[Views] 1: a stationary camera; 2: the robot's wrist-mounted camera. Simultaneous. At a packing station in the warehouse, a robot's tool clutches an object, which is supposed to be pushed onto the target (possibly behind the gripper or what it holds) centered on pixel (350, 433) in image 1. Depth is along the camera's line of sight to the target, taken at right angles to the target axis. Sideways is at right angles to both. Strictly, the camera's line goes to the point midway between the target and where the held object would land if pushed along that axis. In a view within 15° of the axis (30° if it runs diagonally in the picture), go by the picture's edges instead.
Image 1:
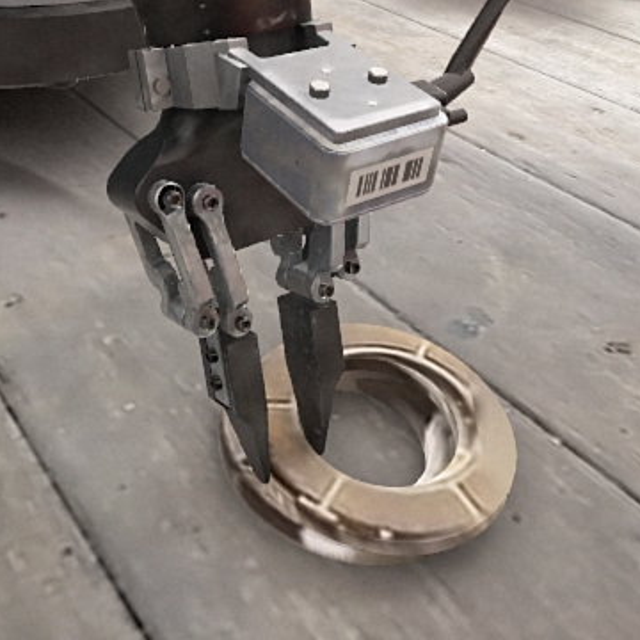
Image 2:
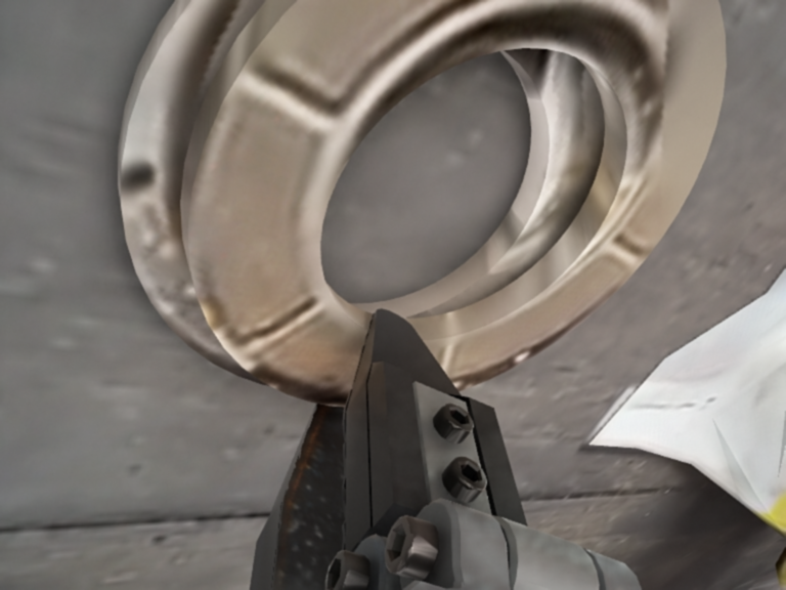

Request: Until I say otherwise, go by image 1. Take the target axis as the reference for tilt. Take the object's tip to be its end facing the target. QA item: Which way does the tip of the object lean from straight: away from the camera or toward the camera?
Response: The tip leans 4° away from the camera.
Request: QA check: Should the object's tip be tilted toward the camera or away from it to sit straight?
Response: The tip should be tilted 4° toward the camera.
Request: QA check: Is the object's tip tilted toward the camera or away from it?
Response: The tip is tilted 4° away from the camera.
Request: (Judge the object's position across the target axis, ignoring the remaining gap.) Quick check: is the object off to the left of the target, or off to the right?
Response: It's off to the right.
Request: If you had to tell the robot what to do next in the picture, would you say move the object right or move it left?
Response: I'd say move it left.
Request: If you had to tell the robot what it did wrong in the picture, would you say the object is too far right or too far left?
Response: I'd say it's too far right.
